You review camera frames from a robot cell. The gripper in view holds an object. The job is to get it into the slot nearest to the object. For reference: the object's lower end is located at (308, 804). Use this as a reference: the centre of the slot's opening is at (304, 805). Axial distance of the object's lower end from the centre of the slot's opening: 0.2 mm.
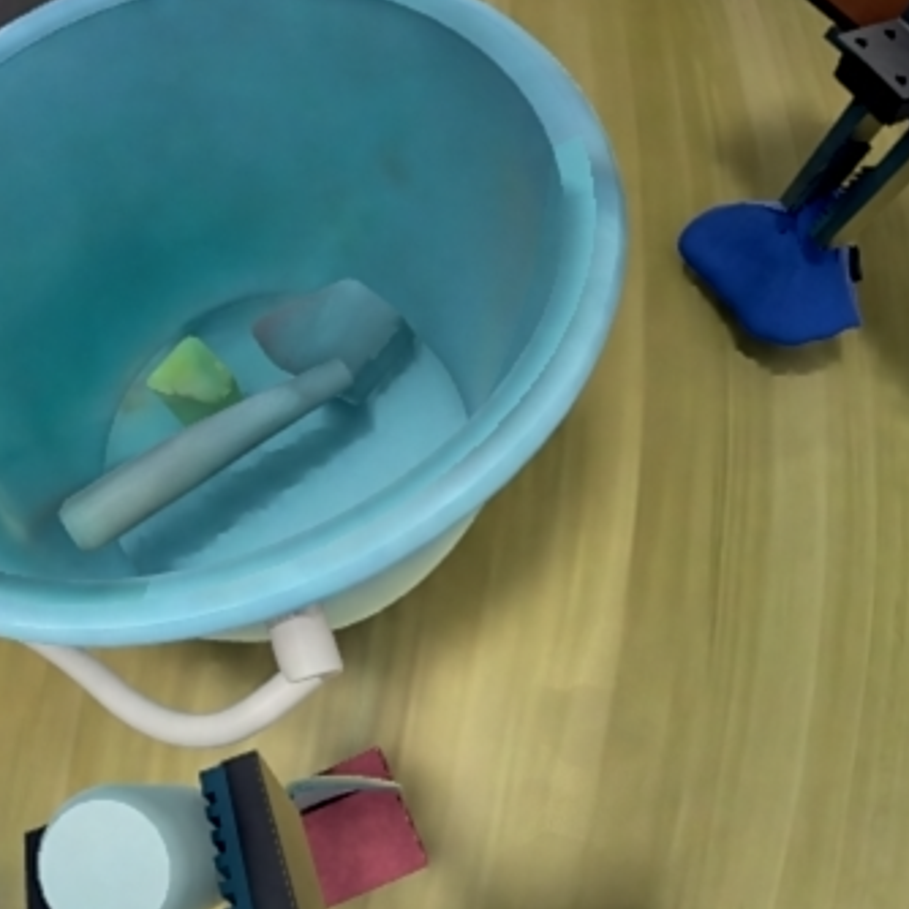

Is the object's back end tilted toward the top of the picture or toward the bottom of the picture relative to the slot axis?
up

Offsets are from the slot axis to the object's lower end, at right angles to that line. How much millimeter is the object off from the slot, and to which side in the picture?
1.6 mm to the right

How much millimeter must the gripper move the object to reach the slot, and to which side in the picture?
1.6 mm to the left

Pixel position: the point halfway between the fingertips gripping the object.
(165, 827)

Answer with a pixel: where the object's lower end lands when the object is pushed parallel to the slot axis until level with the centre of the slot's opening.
(308, 804)

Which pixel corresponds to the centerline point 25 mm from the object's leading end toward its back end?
(297, 805)
